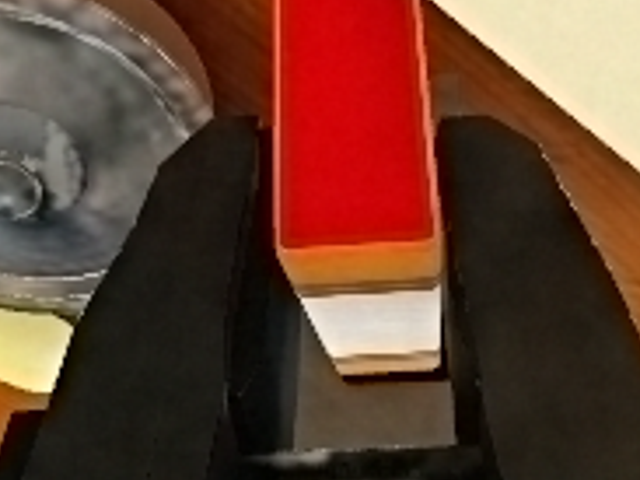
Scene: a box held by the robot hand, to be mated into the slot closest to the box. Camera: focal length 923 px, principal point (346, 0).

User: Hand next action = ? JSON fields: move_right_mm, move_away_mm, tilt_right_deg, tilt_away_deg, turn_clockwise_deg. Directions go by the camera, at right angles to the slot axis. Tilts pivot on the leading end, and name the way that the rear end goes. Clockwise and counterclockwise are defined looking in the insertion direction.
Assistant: {"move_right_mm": 1.8, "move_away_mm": 1.7, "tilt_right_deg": 0, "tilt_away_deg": -1, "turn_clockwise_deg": 1}

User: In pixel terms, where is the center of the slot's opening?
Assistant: (392, 242)

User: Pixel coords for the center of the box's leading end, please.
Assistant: (380, 234)

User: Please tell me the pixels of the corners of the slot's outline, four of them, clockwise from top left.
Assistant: (337, 124), (436, 119), (455, 380), (341, 384)

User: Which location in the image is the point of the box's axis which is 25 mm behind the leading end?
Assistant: (372, 188)

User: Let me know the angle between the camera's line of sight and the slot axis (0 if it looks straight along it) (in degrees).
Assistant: 16°

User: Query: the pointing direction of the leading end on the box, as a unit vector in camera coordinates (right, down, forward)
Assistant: [0.08, 0.52, 0.85]

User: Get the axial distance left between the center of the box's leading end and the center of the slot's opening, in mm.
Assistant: 12 mm

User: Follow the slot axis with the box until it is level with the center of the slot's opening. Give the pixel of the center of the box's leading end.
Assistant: (384, 253)

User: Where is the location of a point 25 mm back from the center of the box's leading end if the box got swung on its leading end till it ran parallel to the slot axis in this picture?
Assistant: (372, 189)
